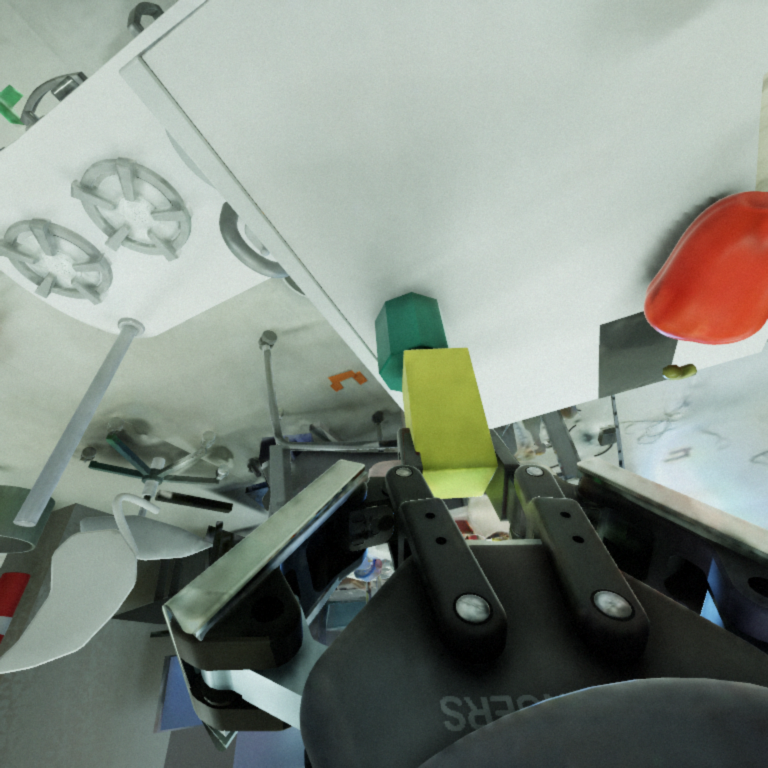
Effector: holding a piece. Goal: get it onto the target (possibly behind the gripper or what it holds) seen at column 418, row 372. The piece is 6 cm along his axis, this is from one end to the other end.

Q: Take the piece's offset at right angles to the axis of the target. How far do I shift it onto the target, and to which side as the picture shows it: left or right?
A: 8 mm to the left
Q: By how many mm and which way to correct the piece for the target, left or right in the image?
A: 8 mm left
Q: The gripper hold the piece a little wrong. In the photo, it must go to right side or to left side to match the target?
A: Left side
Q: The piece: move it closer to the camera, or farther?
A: Farther
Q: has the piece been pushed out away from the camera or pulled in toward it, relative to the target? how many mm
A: pulled in toward the camera, 6 mm
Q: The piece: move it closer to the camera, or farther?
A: Farther
